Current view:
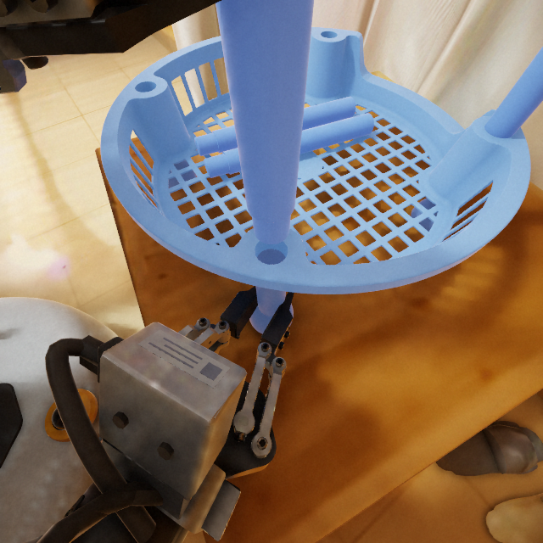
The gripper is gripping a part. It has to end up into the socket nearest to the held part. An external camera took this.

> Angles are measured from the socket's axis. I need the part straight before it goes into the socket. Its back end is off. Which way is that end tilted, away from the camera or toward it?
Toward the camera.
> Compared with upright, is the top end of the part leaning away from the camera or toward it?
toward
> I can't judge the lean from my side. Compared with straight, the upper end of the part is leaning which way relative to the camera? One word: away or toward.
toward
